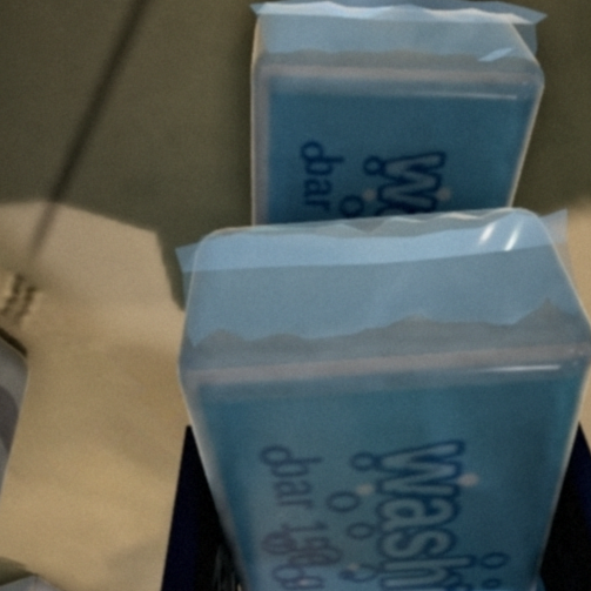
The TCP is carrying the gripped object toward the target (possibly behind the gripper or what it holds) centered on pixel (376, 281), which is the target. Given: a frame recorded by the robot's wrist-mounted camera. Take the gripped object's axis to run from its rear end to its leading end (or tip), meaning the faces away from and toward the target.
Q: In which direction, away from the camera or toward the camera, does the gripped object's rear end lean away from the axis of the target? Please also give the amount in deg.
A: 0 degrees
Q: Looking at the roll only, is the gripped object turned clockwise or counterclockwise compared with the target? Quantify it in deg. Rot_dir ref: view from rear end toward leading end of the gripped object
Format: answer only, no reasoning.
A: 7 degrees counterclockwise
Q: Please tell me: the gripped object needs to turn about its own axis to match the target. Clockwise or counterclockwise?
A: Clockwise
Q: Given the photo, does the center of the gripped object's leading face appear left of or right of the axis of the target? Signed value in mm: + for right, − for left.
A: -4
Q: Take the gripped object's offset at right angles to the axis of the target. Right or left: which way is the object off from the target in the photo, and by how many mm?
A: Left, 4 mm
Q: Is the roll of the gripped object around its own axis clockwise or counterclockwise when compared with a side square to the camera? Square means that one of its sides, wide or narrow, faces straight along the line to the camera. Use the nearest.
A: Clockwise
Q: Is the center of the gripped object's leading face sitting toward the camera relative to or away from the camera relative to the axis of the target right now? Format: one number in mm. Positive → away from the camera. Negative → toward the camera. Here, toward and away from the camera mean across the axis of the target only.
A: 11
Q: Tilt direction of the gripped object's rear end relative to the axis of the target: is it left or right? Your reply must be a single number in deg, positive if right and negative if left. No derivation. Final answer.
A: 0
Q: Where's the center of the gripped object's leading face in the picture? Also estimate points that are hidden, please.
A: (373, 410)
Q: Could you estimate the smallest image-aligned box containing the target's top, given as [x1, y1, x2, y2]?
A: [259, 69, 546, 420]
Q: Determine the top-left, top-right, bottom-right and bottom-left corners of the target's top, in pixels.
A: (259, 69), (546, 78), (452, 420), (259, 420)
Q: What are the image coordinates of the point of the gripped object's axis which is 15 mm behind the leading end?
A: (382, 484)
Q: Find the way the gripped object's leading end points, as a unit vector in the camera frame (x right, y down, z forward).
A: [-0.04, -0.59, 0.81]
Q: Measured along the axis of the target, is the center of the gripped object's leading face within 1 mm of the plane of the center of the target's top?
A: No
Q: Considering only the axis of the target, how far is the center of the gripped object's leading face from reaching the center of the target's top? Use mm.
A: 23 mm
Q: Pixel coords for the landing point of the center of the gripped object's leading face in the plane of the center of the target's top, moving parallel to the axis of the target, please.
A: (363, 320)
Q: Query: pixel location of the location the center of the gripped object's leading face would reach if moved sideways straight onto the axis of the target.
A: (389, 370)
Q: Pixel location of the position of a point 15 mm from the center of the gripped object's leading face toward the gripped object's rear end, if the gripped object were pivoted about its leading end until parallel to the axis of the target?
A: (382, 484)
